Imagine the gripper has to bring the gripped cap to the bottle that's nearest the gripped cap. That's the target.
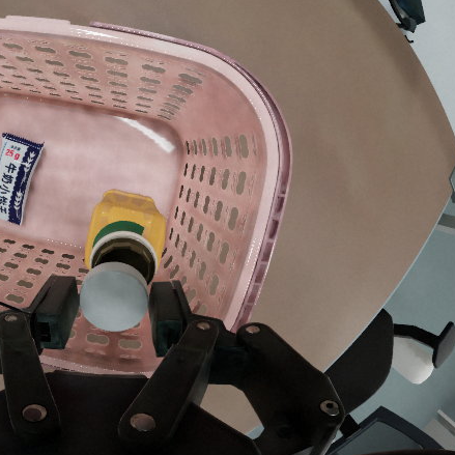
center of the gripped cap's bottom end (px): [114, 293]
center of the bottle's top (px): [123, 273]
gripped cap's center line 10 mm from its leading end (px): [113, 300]
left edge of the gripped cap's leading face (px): [80, 289]
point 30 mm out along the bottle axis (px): [121, 296]
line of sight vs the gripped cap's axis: 24°
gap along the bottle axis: 3.2 mm
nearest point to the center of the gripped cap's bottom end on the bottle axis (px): [122, 275]
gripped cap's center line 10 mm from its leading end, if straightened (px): [113, 301]
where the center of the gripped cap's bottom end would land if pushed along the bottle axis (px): [114, 290]

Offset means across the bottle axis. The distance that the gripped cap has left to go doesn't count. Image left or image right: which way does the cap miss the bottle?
Image left

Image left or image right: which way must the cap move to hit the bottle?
Image right

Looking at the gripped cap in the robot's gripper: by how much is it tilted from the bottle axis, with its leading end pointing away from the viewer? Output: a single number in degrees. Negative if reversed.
2

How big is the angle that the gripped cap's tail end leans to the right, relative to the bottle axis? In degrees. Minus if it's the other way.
-1

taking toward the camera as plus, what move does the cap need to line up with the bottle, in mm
+11.9 mm
